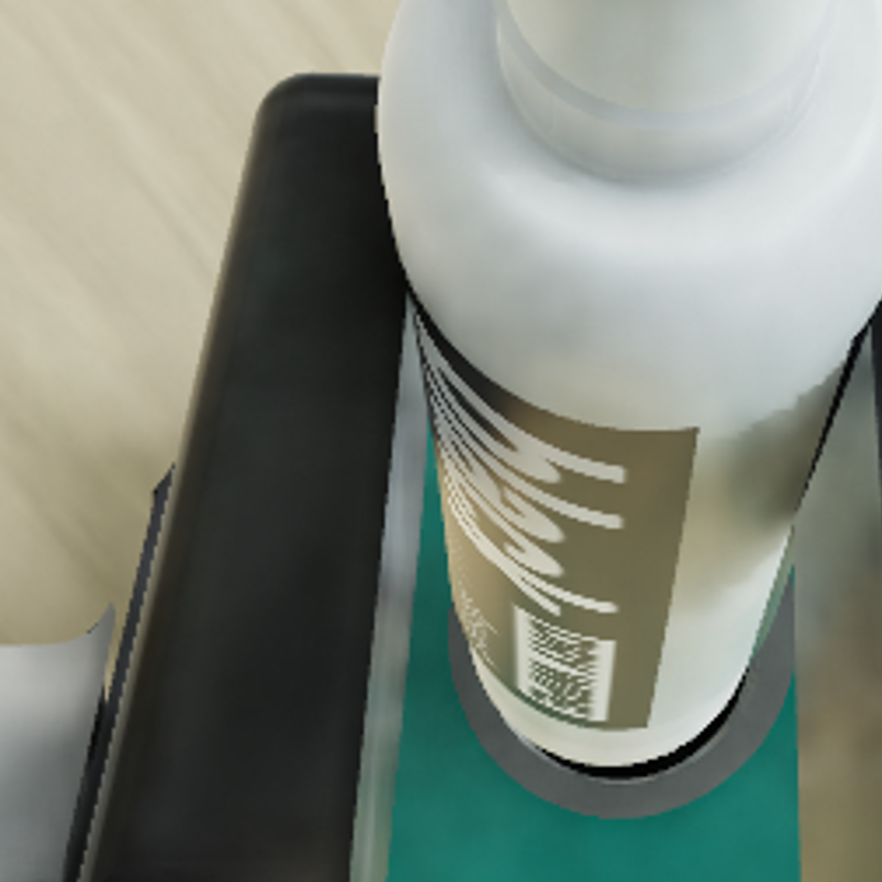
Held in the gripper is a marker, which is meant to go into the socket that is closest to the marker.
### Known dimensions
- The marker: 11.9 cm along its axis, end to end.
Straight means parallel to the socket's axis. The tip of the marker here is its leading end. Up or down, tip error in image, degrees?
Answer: Down 7°

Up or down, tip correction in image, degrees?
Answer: Up 7°

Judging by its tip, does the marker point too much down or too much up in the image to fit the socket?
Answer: down

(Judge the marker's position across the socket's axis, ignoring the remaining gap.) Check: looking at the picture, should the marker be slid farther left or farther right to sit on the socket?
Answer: Farther right

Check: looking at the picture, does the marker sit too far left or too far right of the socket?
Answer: Too far left
